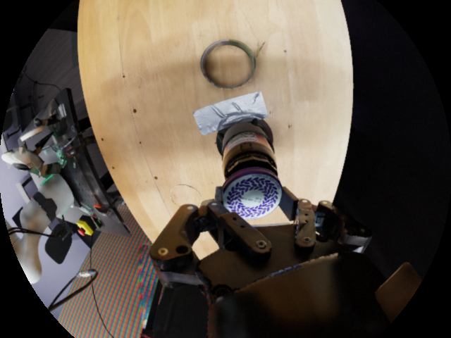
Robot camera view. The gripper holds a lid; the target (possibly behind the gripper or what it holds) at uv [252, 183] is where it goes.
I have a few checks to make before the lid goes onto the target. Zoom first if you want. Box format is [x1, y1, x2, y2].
[190, 110, 310, 230]
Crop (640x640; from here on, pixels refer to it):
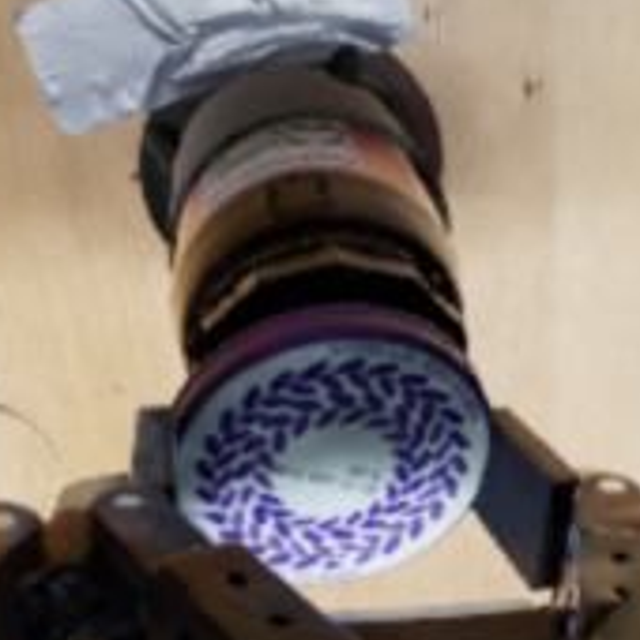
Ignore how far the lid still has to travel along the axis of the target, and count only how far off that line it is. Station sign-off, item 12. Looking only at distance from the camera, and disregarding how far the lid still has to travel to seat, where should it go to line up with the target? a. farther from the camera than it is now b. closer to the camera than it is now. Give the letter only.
b
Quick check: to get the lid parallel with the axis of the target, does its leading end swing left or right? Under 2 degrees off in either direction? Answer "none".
Right
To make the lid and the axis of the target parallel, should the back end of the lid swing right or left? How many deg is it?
Left, 4 degrees
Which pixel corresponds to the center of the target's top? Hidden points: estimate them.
[332, 390]
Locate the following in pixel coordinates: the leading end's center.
[327, 446]
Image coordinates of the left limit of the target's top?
[191, 411]
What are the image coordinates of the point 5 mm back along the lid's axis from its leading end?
[331, 462]
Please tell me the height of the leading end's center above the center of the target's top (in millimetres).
10.8 mm
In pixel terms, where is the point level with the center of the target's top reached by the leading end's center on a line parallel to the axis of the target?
[323, 414]
